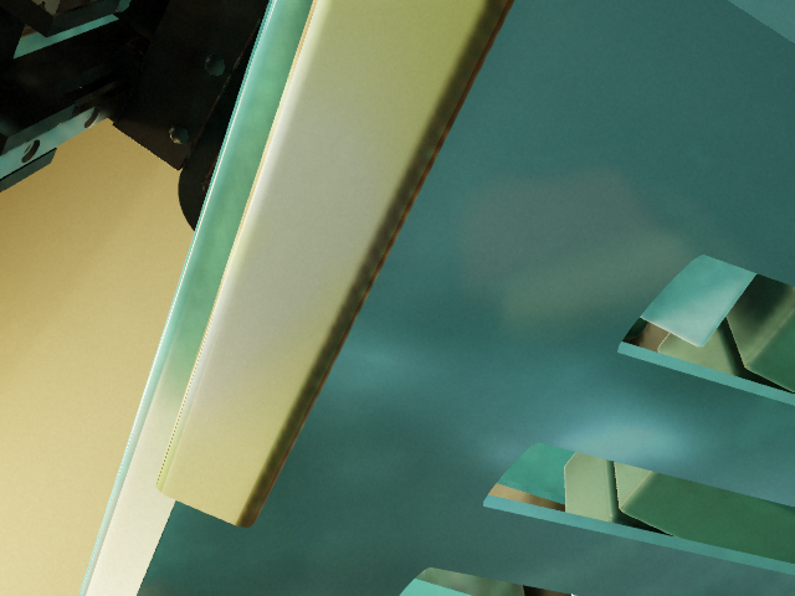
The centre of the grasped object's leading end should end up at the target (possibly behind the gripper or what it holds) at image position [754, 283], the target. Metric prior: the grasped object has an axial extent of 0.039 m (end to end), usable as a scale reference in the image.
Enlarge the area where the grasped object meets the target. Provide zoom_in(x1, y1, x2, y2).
zoom_in(495, 100, 795, 400)
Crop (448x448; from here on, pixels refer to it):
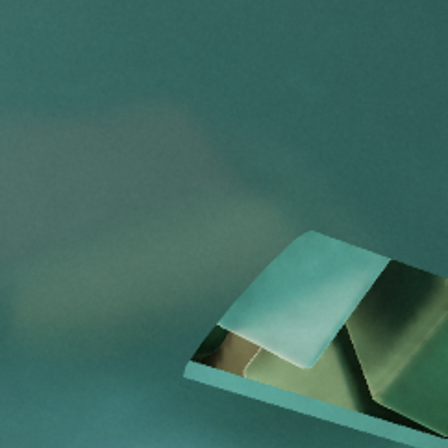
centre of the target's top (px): (387, 273)
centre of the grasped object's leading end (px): (327, 260)
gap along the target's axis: 6.7 mm
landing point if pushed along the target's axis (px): (370, 282)
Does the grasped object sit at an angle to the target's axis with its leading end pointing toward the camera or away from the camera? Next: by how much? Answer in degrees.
toward, 3 deg
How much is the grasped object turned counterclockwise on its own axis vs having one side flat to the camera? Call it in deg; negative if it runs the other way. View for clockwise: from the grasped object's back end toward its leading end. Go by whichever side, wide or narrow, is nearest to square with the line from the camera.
-11
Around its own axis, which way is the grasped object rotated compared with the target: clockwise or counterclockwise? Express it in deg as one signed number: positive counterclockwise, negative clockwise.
8
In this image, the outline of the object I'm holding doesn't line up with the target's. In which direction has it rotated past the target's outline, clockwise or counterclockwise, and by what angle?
Counterclockwise, 8°.
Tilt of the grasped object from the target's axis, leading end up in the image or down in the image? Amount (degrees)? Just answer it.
down, 1 deg
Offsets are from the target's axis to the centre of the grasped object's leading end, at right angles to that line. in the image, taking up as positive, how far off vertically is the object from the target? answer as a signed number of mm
-2.0 mm
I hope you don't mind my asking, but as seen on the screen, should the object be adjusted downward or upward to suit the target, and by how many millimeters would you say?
Upward, 2.0 mm
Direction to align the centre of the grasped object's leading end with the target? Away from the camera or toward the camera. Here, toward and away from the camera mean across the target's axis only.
toward
